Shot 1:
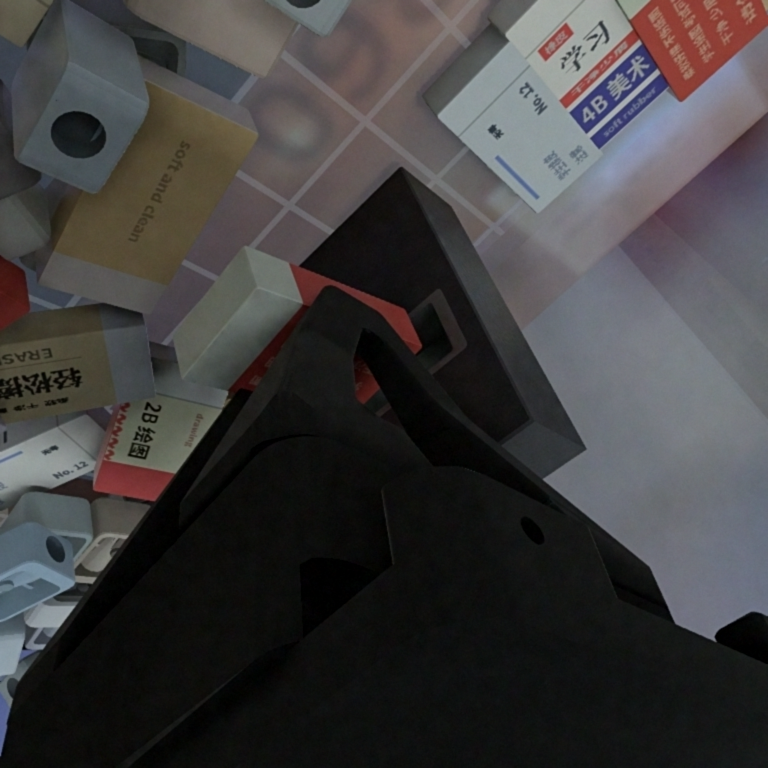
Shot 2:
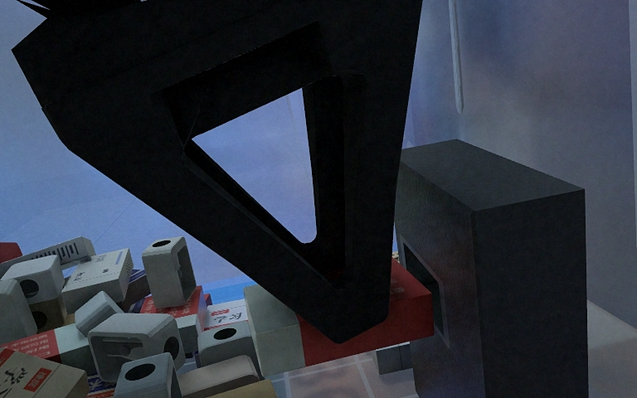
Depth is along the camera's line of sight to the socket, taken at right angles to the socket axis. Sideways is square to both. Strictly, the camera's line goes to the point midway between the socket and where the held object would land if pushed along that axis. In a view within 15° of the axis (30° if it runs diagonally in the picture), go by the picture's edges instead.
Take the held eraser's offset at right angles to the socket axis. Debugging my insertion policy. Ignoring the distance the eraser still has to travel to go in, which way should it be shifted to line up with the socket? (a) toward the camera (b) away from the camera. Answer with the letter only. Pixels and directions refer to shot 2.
b
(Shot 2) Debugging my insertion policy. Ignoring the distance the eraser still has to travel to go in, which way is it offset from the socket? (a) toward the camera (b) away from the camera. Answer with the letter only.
a
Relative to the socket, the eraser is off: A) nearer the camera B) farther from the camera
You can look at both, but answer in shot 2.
A
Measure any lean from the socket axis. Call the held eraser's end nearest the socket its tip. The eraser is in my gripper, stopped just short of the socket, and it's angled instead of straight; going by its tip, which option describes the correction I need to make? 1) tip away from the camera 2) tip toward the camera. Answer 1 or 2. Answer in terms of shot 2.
2
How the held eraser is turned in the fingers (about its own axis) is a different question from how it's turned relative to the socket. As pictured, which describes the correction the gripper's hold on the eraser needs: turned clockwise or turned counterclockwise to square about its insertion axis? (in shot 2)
It needs to be turned counterclockwise.
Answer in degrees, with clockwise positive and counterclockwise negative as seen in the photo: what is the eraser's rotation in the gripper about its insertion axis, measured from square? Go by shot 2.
+2°
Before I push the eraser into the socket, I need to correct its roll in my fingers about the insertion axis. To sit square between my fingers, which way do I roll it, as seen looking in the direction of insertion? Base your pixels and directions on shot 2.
Counterclockwise
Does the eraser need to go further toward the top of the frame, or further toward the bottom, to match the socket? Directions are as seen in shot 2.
Further toward the top
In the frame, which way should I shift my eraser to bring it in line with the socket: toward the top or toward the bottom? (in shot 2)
top
